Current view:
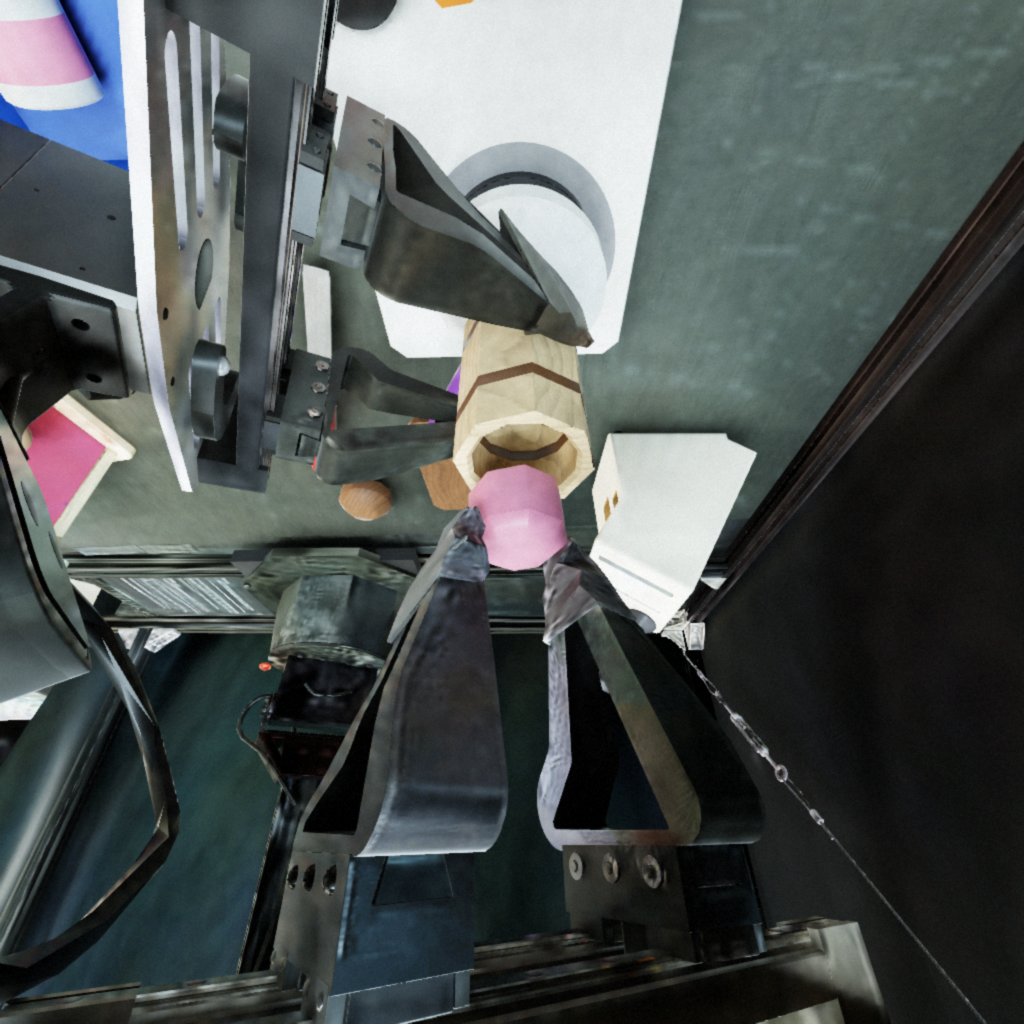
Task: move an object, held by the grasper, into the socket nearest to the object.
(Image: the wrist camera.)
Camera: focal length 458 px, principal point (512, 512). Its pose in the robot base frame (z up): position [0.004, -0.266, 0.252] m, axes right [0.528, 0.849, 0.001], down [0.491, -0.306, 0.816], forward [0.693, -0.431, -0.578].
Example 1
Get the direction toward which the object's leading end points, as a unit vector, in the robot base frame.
[0.01, -0.07, -1.00]

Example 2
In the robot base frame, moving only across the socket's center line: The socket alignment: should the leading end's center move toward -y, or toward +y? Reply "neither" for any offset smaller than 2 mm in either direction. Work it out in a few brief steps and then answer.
Move to the right ≈ 3.4 mm, along [0.51, 0.86, 0.00]
Move further from the camera ≈ -3.4 mm, along [0.86, -0.51, 0.00]
y: 3.4 × 0.86 + -3.4 × -0.51 = 4.7 mm
So: +y

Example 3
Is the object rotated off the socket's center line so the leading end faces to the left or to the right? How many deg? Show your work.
Leading end at (514, 486)
20 mm back along its center line: (518, 538)
If it were straight, that would be at (515, 540)
The difference has a component of 3.9 px to the right
At about 3.45 px/mm, that's 3.9 / 3.45 = 1.1 mm
Its back end leans asin(1.1 / 20) = 3° that way, so its leading end points to the left
So: left, 3 degrees

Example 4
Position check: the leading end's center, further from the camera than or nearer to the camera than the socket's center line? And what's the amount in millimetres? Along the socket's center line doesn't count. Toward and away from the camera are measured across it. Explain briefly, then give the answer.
Leading end at (514, 486), socket at (525, 465)
Gap along the axis ≈ 5.9 mm
Pushed straight in, it lands at (514, 472)
Its miss has a component of 7.0 px further from the camera
Scale that way ≈ 2.05 px/mm
Offset = 7.0 / 2.05 = 3.4 mm
So: further, 3.4 mm

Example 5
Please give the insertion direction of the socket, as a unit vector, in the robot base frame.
[0.00, 0.00, -1.00]

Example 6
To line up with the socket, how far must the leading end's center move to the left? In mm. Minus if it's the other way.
-3.4

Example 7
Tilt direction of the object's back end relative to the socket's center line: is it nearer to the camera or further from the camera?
nearer

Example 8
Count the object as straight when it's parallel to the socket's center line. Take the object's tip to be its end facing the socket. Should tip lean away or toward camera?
toward

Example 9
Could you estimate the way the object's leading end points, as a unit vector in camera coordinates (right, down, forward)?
[-0.06, -0.79, 0.62]

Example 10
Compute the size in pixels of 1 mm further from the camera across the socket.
2.1
